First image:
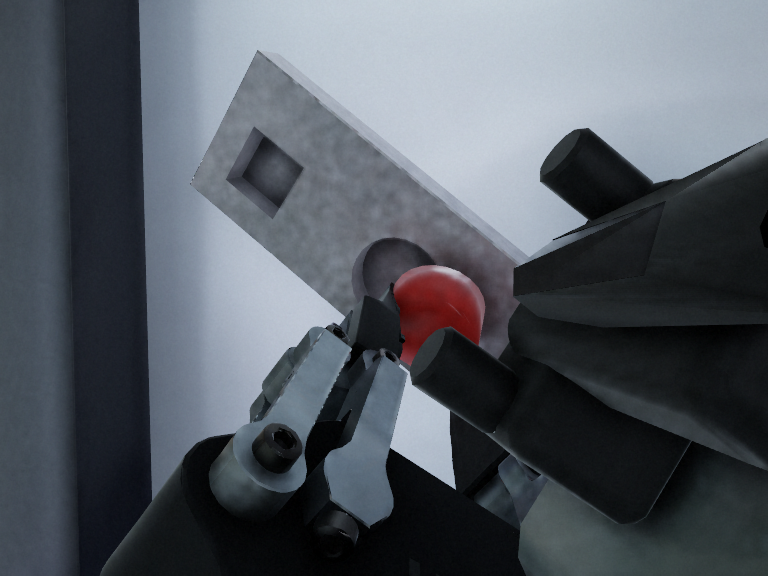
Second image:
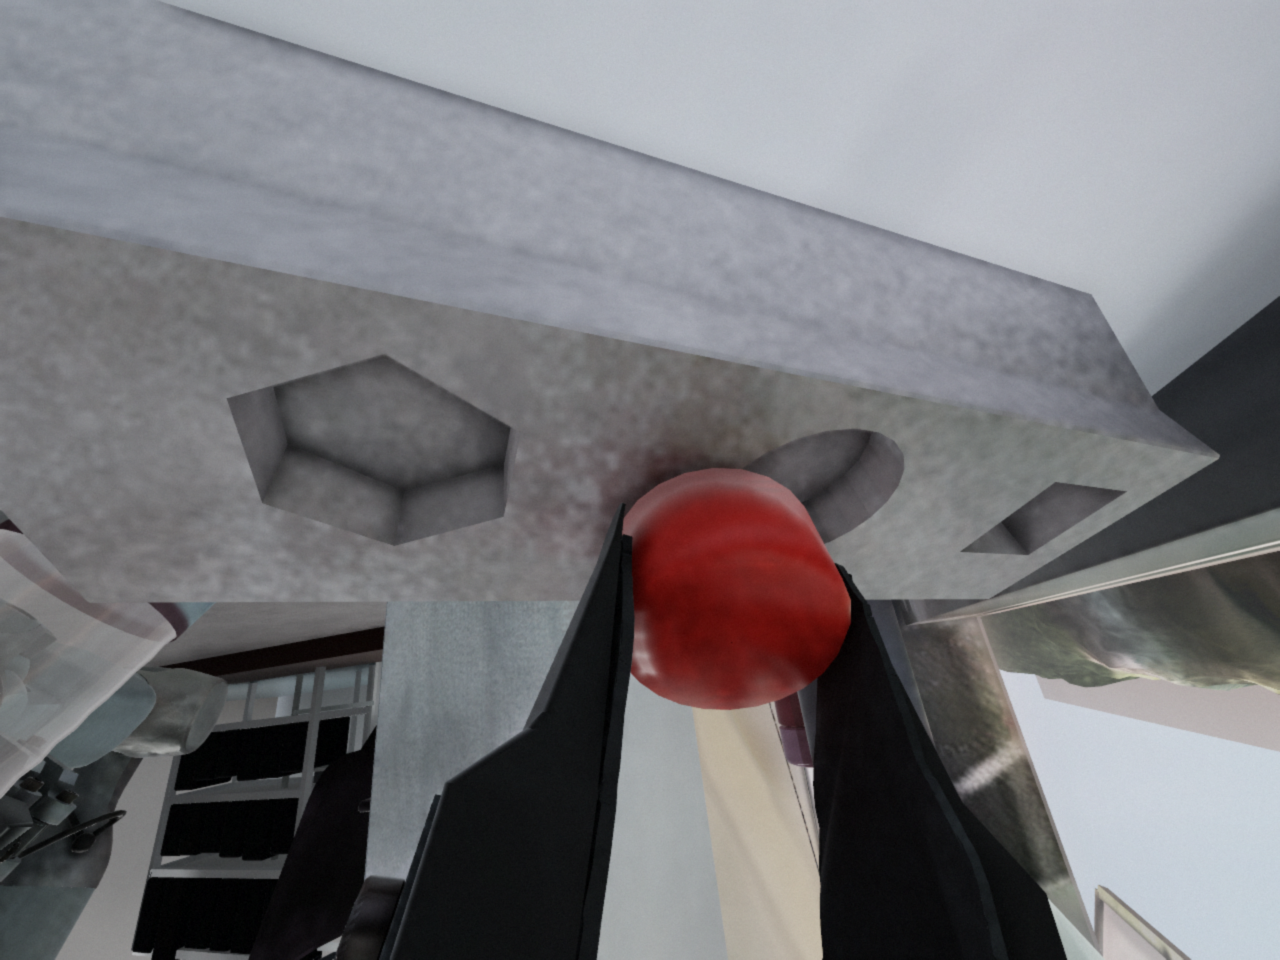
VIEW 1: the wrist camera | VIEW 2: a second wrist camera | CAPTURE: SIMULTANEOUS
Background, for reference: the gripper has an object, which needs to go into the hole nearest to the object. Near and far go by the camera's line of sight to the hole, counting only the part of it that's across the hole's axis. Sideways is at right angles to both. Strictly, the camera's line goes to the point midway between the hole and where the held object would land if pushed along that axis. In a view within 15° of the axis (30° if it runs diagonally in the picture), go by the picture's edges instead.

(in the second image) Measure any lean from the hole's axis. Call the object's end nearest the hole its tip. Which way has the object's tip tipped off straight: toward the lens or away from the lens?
Away from the lens, by 21°.
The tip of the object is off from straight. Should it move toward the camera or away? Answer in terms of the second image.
toward
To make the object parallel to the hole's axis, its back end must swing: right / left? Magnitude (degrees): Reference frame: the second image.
2 degrees right
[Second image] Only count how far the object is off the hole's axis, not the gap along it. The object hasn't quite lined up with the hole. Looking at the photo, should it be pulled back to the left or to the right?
It should be pulled back to the right.
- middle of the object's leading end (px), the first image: (437, 303)
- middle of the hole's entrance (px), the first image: (395, 284)
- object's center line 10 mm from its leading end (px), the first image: (432, 323)
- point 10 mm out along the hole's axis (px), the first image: (385, 292)
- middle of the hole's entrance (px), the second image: (803, 503)
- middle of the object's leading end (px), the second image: (713, 553)
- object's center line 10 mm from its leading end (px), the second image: (723, 599)
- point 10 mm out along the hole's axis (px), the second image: (829, 553)
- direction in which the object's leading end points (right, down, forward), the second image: [0.00, -0.52, 0.86]
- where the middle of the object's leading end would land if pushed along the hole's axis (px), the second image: (704, 524)
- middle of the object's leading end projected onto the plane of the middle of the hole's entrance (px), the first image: (442, 298)
